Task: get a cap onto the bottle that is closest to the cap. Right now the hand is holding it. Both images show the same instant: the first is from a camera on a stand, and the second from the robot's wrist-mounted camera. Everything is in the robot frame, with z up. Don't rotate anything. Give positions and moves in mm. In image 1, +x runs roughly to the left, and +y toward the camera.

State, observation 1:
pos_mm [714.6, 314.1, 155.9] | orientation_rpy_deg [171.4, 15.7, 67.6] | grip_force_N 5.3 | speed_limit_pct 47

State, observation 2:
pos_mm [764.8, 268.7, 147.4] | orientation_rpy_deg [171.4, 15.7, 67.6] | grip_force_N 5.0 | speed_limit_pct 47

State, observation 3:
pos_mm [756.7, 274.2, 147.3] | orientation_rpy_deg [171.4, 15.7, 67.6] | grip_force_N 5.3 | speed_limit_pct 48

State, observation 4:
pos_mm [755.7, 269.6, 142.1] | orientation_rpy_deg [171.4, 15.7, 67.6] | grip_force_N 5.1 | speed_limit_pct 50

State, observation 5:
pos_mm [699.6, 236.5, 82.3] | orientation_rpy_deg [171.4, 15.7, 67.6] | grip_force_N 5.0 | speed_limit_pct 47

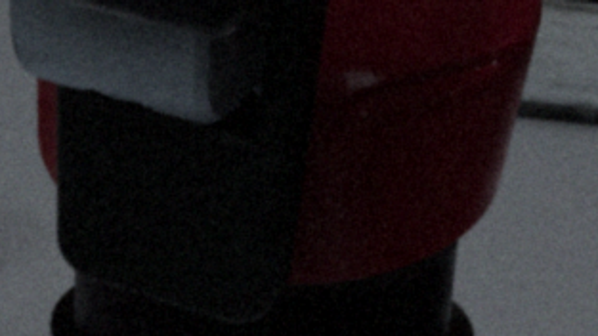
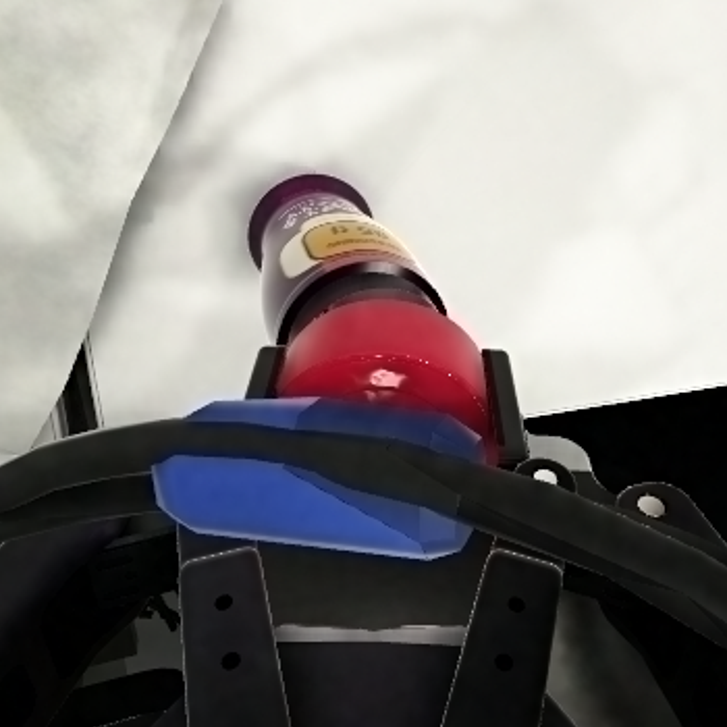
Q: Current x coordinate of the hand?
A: 699.6
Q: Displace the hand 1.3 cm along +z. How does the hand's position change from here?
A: [0.0, 0.0, 13.0]
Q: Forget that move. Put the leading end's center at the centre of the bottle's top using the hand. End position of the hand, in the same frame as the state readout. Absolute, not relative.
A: [699.7, 236.5, 72.3]
